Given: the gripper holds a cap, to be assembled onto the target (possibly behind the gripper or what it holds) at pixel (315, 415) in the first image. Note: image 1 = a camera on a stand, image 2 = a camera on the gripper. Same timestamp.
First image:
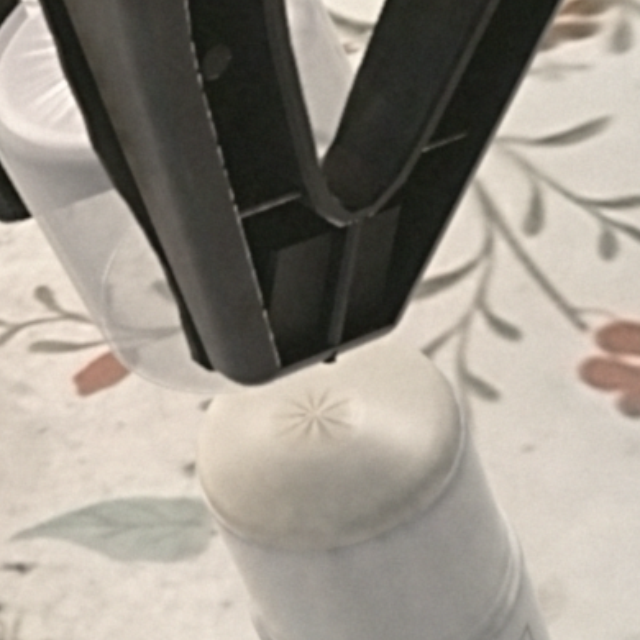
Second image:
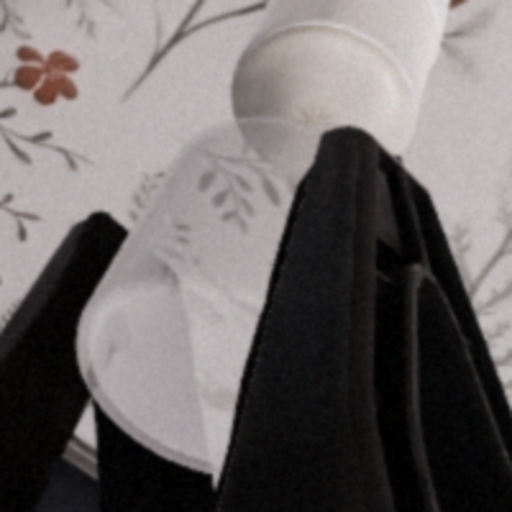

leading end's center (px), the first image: x=251, y=263
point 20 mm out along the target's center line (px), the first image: x=250, y=257
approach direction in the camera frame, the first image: [0.41, 0.65, 0.64]
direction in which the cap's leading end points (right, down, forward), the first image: [0.46, 0.63, 0.63]
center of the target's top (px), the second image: x=315, y=122
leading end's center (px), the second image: x=279, y=222
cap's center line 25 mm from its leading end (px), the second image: x=207, y=387
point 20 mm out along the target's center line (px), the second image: x=275, y=228
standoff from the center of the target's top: 19.1 mm
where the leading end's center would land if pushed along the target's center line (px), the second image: x=317, y=121
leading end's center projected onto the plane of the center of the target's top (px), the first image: x=313, y=413

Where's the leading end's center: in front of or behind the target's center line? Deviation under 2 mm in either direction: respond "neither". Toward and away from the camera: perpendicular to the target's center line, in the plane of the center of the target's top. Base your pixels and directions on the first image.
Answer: neither

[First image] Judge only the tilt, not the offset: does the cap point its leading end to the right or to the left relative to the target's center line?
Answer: right

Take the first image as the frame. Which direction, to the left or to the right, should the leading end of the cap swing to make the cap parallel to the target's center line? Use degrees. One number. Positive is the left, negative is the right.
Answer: 3
